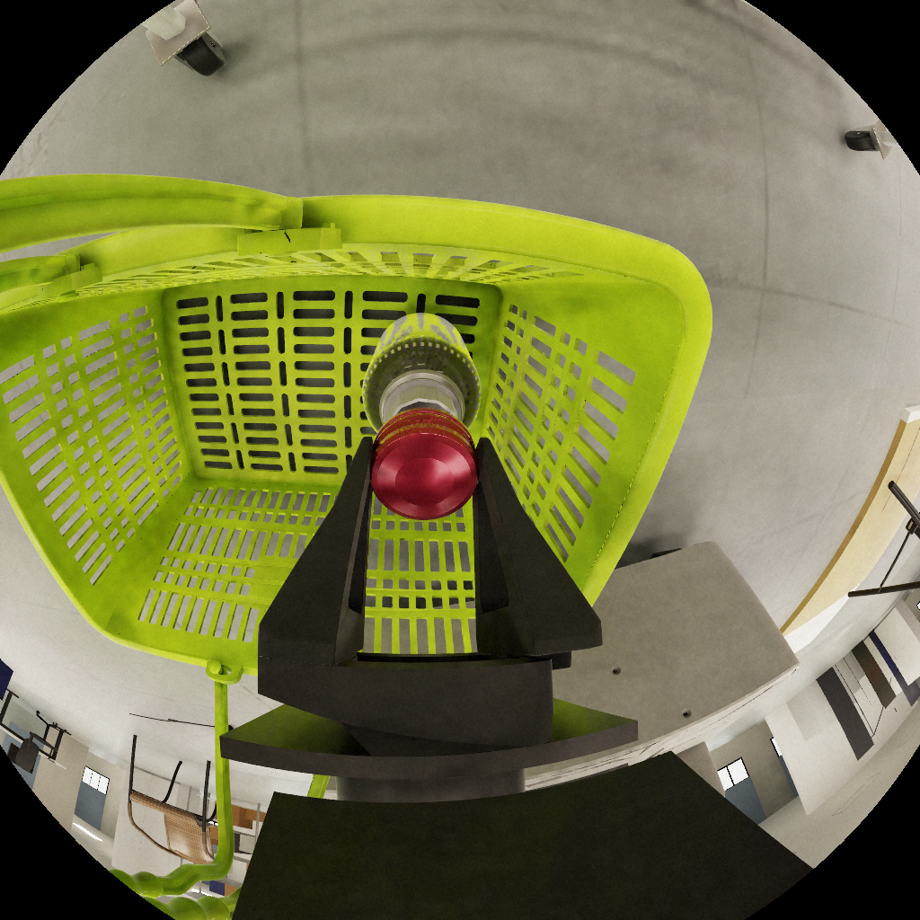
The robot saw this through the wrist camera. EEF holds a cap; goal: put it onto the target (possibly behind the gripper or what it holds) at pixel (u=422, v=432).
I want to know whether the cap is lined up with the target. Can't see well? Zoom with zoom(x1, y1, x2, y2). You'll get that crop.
zoom(300, 320, 490, 510)
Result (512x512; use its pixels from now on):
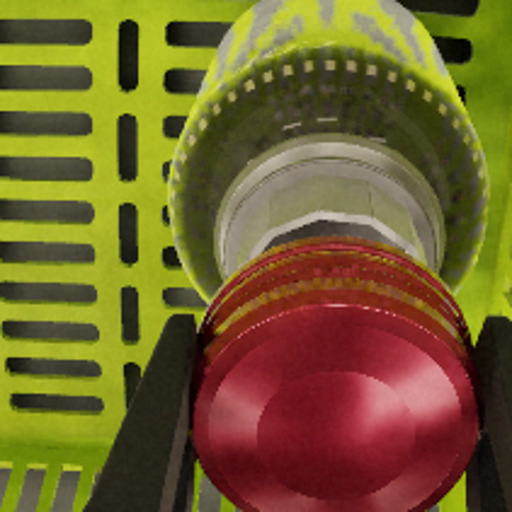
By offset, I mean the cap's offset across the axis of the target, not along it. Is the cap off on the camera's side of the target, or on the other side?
the camera's side
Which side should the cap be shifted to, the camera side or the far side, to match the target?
The far side, 4.6 mm.
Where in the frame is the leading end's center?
[332, 355]
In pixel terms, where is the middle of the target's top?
[331, 303]
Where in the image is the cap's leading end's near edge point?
[327, 231]
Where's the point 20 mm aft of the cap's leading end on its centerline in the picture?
[336, 438]
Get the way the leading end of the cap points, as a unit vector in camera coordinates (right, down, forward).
[-0.11, -0.54, 0.84]
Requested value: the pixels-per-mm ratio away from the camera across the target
5.3
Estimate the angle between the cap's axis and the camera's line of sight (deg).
31.4°
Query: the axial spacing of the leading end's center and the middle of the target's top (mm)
24.2 mm
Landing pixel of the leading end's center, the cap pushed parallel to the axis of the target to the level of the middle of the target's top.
[329, 278]
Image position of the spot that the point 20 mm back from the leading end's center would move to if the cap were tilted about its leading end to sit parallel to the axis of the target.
[336, 437]
